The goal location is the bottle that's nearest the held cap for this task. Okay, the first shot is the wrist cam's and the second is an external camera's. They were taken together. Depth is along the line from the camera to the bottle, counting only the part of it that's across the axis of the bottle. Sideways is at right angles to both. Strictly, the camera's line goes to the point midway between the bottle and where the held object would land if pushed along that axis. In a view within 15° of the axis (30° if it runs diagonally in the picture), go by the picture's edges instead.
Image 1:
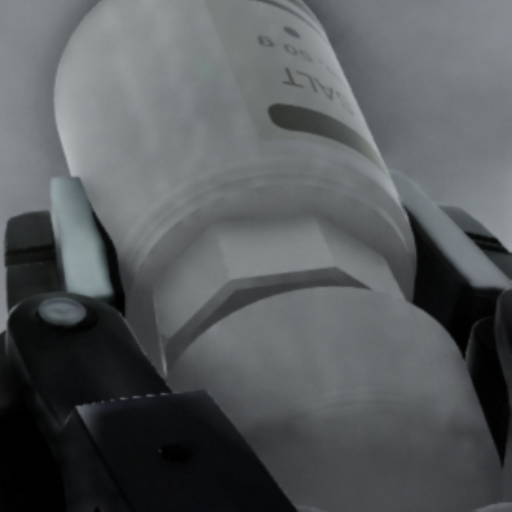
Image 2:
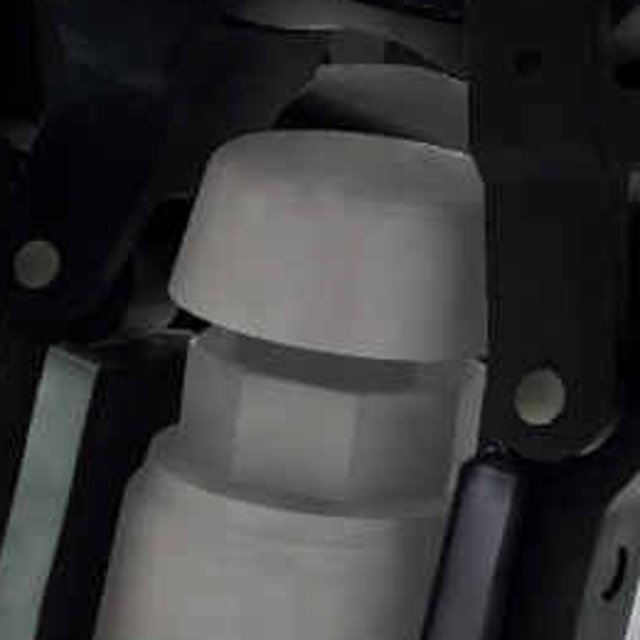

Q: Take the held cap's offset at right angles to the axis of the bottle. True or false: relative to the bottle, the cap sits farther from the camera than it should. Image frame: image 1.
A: True

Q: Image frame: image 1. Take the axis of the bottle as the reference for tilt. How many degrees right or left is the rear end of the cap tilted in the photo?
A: 2° right.

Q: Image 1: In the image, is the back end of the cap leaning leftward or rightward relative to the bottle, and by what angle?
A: Rightward, 2°

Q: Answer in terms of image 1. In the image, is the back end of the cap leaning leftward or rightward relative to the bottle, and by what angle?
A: Rightward, 2°
